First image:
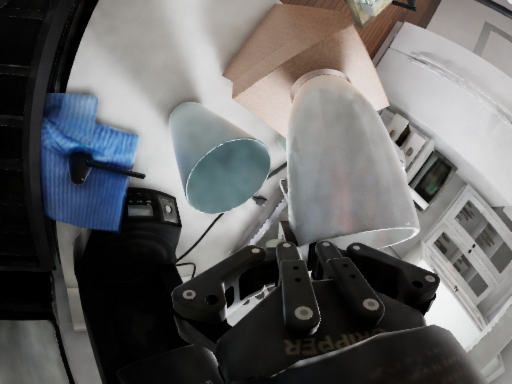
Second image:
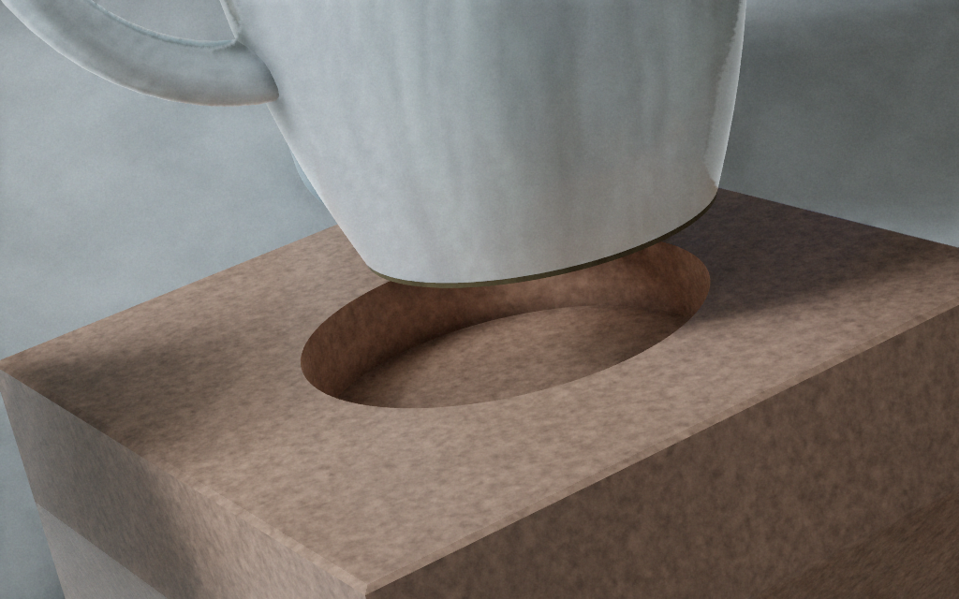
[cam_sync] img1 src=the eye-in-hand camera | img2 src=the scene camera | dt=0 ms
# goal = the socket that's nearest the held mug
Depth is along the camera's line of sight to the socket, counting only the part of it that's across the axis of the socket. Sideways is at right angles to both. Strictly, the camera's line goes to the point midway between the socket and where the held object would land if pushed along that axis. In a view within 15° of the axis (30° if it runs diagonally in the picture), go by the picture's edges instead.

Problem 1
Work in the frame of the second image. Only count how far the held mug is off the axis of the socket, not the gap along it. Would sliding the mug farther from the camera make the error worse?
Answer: Yes
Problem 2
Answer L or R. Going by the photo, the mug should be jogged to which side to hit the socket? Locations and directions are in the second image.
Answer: L
